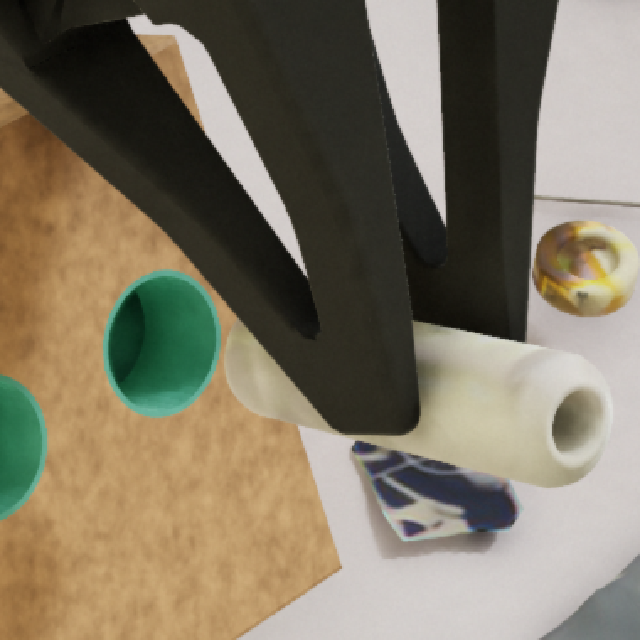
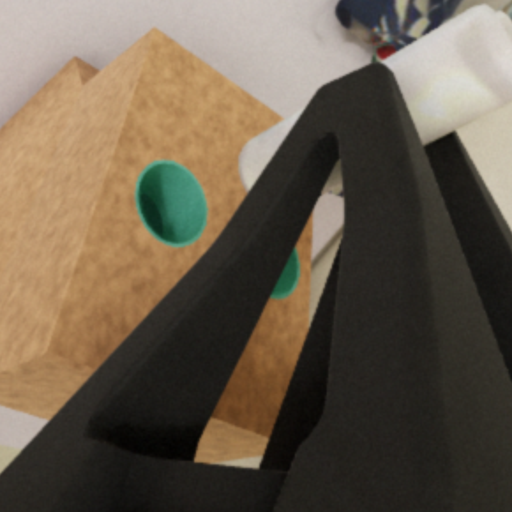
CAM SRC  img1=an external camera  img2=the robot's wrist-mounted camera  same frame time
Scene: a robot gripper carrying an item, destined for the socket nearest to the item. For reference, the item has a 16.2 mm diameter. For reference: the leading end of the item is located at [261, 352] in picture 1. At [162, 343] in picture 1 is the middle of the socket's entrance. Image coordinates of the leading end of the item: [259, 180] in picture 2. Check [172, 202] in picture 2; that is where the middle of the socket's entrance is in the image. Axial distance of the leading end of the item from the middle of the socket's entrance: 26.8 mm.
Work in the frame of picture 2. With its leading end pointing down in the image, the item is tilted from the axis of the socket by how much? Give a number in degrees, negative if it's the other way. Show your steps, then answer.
Leading end at [259, 180]
50 mm back along its center line: [472, 64]
If it were straight, that would be at [473, 71]
The difference has a component of 5.8 px up in the image
At about 6.26 px/mm, that's 5.8 / 6.26 = 0.9 mm
Its rear end leans asin(0.9 / 50) = 1° that way, so its leading end points down in the image
Answer: +1

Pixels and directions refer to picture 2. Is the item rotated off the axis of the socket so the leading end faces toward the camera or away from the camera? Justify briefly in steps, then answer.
If it were straight, the item would be seen about 50° from end-on
It's seen about 52° from end-on
Its rear end leans 52 - 50 = 2° away from the camera, so its leading end points toward the camera
Answer: toward

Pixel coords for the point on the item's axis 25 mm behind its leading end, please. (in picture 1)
[388, 381]

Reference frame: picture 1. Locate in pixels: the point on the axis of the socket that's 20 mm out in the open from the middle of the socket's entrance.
[252, 359]

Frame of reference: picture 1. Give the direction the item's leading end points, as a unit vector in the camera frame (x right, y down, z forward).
[-0.59, -0.13, 0.80]

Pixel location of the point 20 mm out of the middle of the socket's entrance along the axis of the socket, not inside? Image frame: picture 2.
[229, 171]

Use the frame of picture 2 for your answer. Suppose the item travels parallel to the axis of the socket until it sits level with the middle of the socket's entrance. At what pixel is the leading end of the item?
[180, 220]

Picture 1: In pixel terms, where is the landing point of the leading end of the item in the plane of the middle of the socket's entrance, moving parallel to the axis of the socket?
[139, 331]

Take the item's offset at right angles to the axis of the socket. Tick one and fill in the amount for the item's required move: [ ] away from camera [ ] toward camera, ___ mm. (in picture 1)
Away from camera, 4.4 mm
